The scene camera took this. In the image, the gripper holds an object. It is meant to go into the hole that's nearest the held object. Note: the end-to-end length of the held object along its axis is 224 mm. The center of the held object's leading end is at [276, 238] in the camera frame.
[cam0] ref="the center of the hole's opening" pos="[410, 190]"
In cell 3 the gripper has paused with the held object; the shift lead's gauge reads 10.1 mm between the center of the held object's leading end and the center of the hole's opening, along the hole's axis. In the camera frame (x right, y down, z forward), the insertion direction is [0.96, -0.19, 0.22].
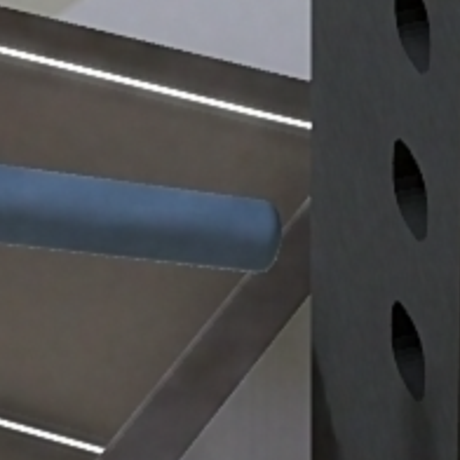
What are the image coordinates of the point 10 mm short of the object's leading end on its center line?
[145, 222]
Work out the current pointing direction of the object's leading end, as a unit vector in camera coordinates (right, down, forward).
[0.98, 0.13, 0.18]
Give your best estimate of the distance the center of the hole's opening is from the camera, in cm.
36.3 cm
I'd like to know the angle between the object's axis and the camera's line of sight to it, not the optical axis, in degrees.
75.7
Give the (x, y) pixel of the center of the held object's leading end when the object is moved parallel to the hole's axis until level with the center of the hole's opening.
[406, 210]
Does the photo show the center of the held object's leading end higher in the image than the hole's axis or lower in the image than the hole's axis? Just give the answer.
lower
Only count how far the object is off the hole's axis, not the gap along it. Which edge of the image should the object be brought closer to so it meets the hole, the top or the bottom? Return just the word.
top
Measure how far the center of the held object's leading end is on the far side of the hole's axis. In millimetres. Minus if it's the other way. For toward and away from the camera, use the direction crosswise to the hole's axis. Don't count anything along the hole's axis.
2.0
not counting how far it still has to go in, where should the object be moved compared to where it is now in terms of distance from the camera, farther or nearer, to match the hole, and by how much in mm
nearer, 2.0 mm
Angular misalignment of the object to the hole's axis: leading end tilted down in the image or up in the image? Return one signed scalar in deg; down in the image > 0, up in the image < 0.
18.5
